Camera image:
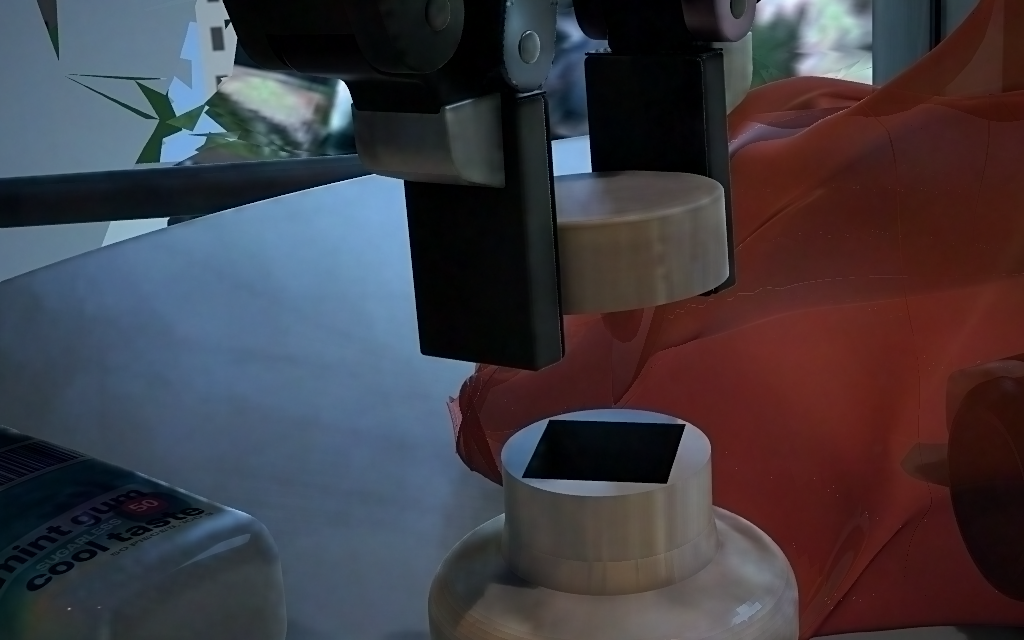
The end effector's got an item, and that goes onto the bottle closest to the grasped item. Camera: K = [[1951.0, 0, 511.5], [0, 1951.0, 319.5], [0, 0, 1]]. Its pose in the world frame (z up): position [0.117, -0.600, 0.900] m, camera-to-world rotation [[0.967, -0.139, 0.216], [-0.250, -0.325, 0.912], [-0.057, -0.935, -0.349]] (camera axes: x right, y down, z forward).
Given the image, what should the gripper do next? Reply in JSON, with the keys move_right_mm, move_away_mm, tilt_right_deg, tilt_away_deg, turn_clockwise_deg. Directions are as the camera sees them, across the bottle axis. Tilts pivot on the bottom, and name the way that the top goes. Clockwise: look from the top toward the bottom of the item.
{"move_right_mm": 0.6, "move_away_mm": -7.3, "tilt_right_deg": 2, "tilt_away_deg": -6, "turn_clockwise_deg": 0}

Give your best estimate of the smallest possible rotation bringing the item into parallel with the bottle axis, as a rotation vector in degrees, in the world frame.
[7, 0, 0]

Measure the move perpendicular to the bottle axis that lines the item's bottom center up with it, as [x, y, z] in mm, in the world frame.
[-1.5, -7.2, 0.0]

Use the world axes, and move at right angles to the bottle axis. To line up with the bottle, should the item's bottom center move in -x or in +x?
-x

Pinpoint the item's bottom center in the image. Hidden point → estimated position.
(594, 281)

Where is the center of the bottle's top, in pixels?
(605, 450)

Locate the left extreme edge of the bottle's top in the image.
(499, 454)

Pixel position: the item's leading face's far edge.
(593, 252)

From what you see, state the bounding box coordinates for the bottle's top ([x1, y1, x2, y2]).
[501, 409, 710, 495]

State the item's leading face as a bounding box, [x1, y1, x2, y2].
[461, 251, 728, 315]

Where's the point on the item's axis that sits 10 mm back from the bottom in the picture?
(589, 214)

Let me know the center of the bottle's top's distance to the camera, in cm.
28.8 cm

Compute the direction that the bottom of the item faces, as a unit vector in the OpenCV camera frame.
[0.09, 0.97, 0.24]

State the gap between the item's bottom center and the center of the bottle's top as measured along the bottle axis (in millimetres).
23.8 mm

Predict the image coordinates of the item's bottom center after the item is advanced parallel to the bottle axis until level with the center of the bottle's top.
(601, 430)

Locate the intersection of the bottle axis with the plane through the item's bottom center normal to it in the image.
(598, 298)

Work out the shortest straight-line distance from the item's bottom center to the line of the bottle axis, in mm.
7.4 mm
